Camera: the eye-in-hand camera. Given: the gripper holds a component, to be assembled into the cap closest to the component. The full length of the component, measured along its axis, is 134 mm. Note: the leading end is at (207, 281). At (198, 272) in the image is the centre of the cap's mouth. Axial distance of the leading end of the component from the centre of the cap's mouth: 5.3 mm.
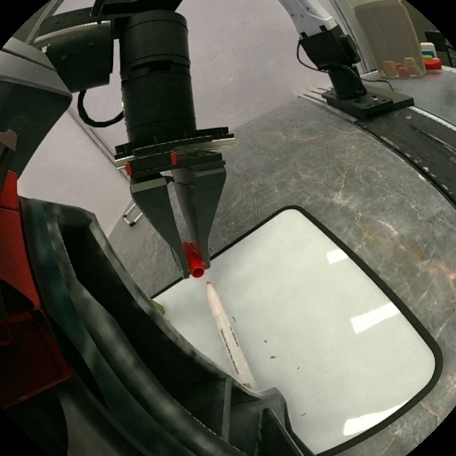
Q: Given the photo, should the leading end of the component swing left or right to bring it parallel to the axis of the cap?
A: left

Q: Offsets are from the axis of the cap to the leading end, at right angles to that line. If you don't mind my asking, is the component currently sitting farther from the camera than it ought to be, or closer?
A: farther

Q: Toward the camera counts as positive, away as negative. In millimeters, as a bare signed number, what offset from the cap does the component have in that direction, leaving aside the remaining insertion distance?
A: -7

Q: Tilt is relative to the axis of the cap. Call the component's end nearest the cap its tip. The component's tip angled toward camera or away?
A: toward

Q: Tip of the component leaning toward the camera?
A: Yes

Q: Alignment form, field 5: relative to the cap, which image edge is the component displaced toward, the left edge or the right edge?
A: Right edge

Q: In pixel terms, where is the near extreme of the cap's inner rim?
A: (196, 268)

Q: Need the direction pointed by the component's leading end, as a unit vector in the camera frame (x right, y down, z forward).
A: [-0.31, -0.54, 0.78]

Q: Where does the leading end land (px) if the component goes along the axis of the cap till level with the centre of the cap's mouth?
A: (205, 277)
